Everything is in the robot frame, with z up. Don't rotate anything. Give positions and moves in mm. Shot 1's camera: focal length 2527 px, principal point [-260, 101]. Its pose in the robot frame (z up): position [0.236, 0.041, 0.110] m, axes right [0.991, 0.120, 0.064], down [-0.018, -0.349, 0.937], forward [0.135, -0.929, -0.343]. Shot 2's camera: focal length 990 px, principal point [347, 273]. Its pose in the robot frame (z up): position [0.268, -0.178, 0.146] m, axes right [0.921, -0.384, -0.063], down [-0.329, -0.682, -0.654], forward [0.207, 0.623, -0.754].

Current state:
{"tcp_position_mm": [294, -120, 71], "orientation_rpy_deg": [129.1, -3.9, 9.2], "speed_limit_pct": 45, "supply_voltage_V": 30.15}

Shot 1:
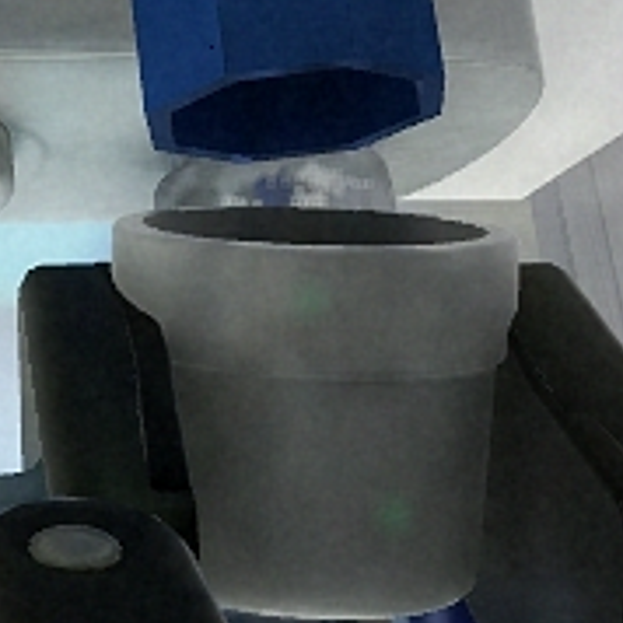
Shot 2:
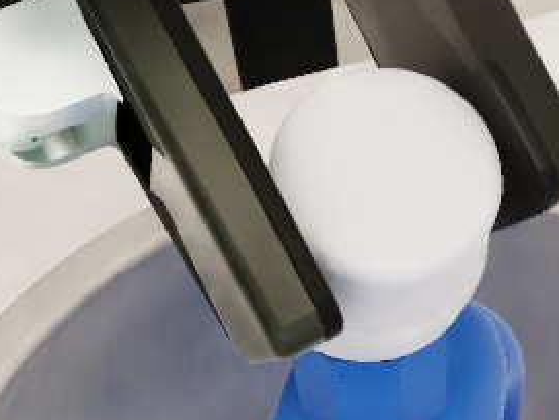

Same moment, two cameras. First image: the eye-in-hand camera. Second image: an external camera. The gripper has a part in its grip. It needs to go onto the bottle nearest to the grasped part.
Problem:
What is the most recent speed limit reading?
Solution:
45%
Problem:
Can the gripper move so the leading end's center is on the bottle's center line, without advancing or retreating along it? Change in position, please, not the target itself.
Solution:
[0, 0, 0]
